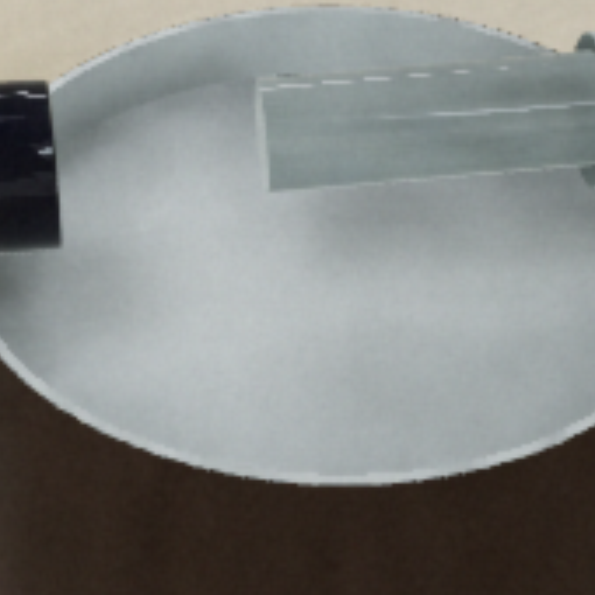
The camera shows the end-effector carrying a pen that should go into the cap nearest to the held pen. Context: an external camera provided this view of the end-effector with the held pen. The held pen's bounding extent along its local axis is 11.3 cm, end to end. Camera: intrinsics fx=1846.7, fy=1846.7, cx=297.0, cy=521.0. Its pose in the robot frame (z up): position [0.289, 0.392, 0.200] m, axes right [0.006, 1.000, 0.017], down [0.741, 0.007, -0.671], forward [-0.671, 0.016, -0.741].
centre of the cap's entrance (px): [56, 165]
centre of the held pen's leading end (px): [261, 136]
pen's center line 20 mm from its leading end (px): [509, 115]
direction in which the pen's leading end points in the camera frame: [-0.99, 0.10, -0.08]
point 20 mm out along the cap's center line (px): [316, 148]
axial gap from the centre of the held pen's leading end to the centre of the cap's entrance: 16.3 mm
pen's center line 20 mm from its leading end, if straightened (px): [508, 120]
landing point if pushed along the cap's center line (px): [54, 150]

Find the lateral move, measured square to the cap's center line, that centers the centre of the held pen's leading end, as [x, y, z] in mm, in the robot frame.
[4.3, 0.6, 1.8]

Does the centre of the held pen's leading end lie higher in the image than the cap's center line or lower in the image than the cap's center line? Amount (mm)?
higher, 1.1 mm

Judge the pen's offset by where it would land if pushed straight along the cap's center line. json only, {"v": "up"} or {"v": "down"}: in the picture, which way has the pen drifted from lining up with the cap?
{"v": "up"}

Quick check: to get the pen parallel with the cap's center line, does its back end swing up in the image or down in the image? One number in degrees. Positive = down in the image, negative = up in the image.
1

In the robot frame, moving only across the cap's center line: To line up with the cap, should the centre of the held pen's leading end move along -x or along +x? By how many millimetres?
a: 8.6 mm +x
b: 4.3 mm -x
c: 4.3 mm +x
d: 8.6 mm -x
c

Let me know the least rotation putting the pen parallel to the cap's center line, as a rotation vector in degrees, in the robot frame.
[-2, 0, 1]

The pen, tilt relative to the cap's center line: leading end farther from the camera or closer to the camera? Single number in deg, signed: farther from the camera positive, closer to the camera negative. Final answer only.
2
